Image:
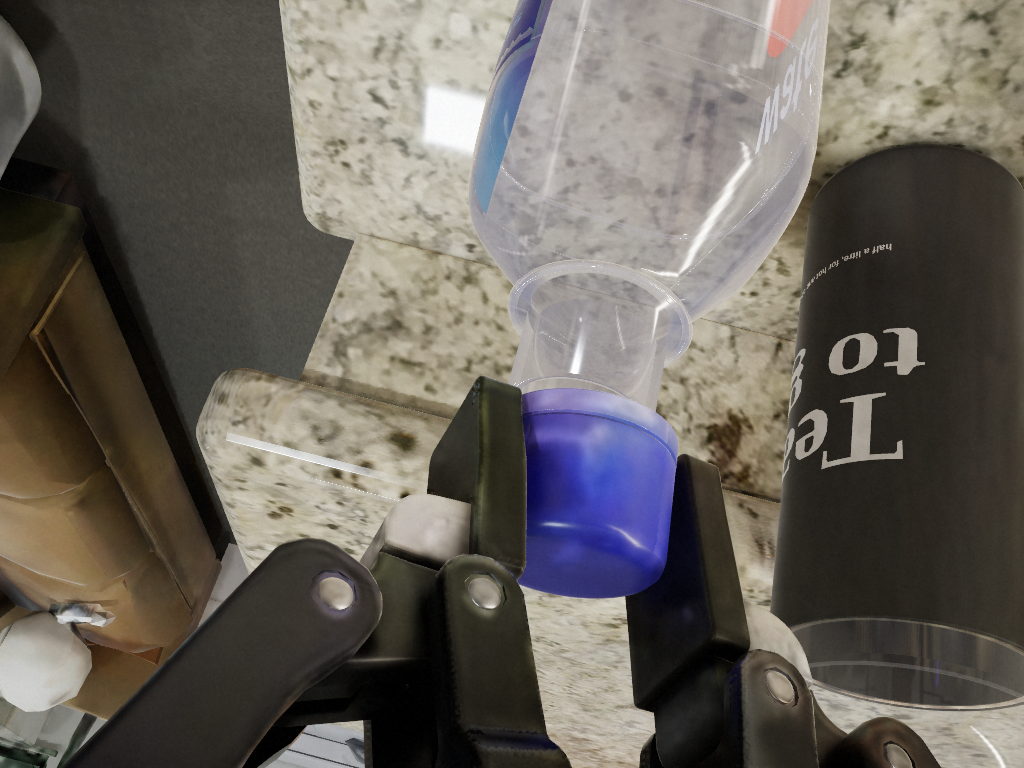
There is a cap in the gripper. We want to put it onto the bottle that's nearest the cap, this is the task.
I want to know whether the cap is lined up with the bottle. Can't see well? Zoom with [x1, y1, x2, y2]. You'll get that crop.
[420, 290, 760, 630]
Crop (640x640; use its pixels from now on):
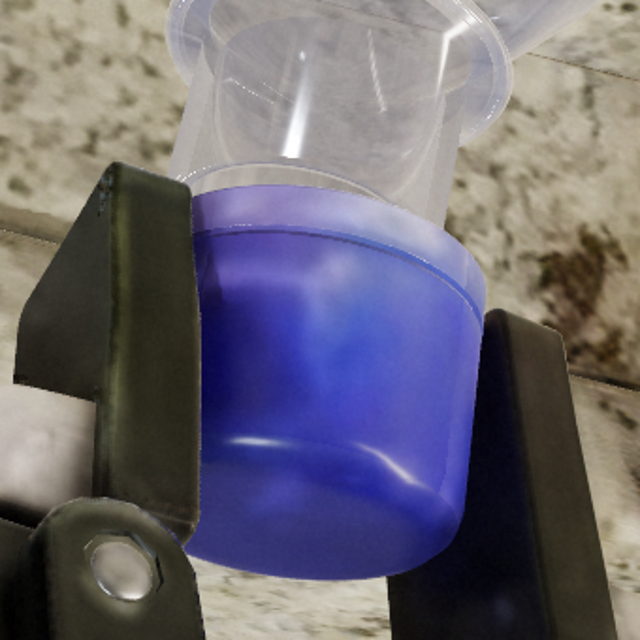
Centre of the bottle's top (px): (297, 234)
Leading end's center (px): (310, 274)
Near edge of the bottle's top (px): (313, 160)
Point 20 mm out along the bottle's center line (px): (252, 437)
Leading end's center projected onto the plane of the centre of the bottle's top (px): (318, 236)
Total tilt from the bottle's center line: 4 degrees
